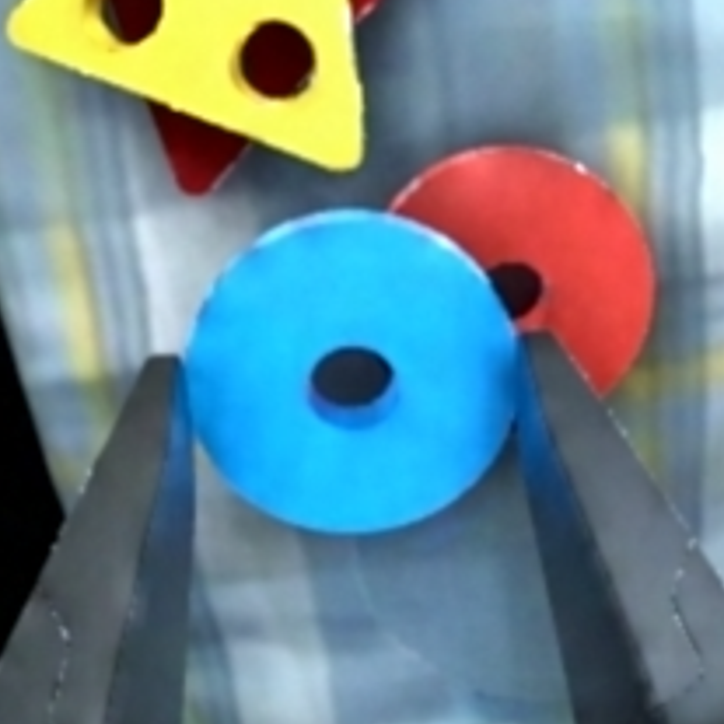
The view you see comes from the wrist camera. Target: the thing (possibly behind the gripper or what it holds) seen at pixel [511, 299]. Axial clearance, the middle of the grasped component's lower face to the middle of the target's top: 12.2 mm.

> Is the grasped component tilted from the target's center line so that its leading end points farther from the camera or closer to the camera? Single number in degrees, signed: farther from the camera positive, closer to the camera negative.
-0.7
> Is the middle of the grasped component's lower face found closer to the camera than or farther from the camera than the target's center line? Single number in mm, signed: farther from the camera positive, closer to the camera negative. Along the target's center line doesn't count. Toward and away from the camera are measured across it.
2.2
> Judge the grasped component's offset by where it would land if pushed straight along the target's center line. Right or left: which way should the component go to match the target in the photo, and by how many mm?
Right, 24.0 mm
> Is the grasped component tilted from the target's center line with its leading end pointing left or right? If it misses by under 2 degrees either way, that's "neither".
left
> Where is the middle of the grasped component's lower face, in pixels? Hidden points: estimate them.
(351, 367)
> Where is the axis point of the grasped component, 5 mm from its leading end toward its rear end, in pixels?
(352, 381)
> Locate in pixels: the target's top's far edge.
(526, 433)
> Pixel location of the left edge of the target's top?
(363, 322)
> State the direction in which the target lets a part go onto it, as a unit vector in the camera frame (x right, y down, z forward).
[0.01, -0.28, 0.96]
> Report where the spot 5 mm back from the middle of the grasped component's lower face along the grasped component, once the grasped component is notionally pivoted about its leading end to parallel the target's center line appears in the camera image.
(349, 381)
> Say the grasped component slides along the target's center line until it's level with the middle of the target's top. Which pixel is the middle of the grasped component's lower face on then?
(354, 337)
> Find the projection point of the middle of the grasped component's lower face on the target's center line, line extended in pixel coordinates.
(522, 326)
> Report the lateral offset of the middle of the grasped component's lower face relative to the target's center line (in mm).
24.1 mm
